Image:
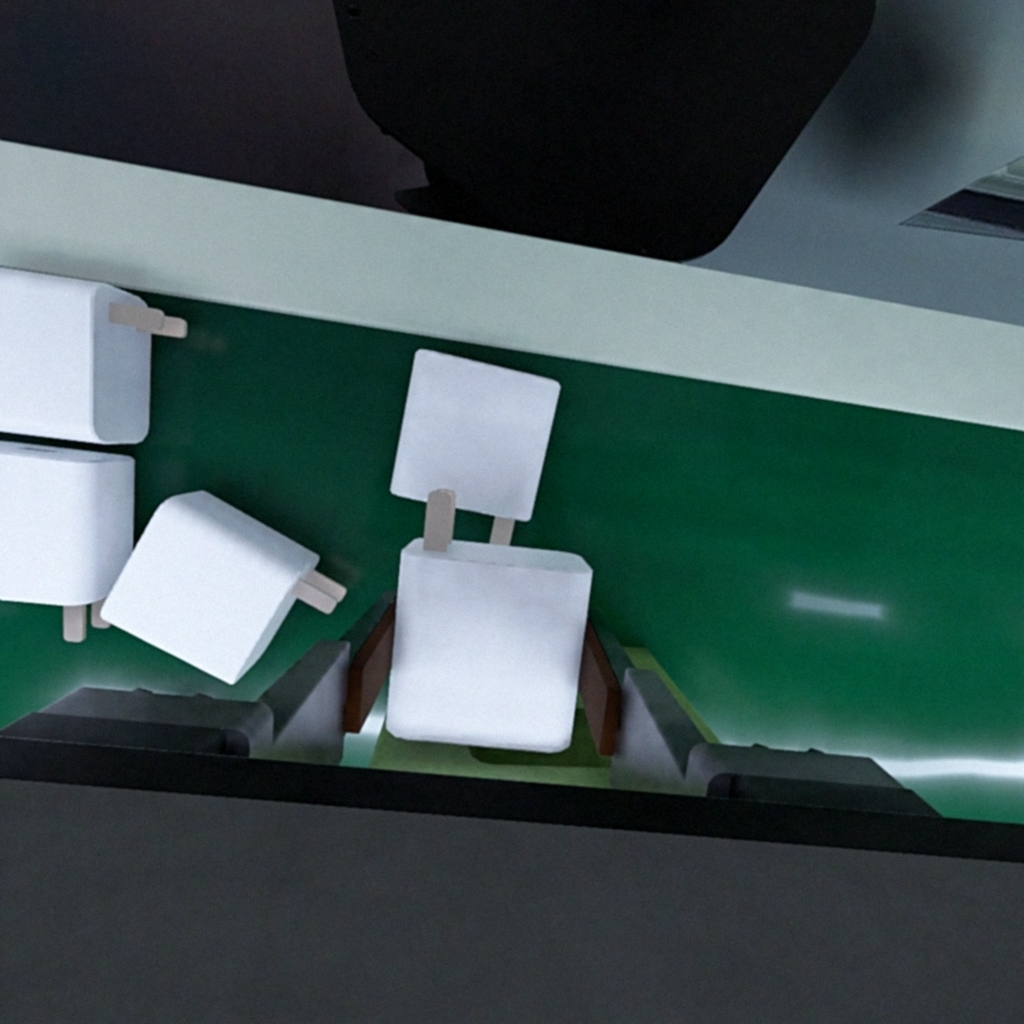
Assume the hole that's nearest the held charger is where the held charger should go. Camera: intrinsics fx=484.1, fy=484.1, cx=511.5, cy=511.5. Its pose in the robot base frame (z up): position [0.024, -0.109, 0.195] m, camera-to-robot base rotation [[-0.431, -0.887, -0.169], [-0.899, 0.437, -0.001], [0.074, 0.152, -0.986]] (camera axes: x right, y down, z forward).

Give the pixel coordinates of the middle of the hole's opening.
(556, 733)
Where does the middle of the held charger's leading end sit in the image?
(479, 720)
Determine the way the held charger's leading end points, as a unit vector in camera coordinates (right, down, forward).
[-0.11, 0.99, 0.09]
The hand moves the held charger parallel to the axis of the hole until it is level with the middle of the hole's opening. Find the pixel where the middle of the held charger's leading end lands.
(479, 729)
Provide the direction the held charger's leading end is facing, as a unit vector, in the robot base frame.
[-0.85, 0.53, 0.05]
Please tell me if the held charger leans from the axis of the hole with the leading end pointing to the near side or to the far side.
Near side
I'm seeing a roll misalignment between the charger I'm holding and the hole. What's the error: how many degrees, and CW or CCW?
3° CW
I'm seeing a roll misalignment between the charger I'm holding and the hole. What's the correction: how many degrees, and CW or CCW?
3° CCW
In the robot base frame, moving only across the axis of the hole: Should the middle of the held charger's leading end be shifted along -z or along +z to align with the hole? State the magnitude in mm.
0.9 mm +z
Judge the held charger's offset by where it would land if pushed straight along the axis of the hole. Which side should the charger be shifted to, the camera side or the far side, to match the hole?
The far side, 2.3 mm.
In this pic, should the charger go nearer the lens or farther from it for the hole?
Farther
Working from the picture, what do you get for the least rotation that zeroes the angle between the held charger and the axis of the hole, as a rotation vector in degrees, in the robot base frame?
[-1, -2, 2]
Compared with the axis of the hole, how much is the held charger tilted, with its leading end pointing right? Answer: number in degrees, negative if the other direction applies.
-1
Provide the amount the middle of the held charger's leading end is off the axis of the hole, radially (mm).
22.9
